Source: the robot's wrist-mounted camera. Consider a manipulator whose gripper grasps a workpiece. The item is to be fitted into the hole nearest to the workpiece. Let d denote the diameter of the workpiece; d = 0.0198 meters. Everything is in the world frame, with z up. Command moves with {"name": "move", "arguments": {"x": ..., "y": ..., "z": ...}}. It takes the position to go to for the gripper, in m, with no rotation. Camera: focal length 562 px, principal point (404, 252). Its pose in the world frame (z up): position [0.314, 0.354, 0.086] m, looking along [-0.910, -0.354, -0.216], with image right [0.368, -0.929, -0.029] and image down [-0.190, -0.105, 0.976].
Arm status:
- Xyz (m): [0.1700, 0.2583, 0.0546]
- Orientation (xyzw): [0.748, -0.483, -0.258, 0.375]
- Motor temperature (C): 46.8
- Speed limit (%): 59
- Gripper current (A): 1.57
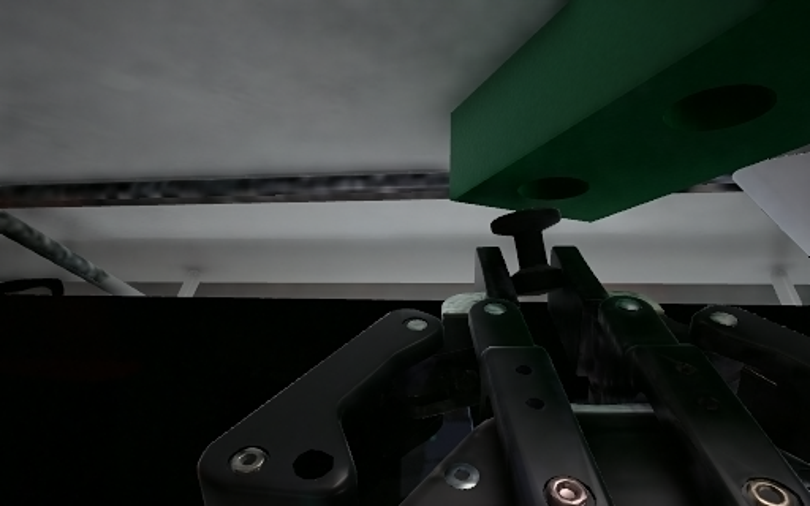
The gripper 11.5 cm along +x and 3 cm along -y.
{"name": "move", "arguments": {"x": 0.2850, "y": 0.2283, "z": 0.0546}}
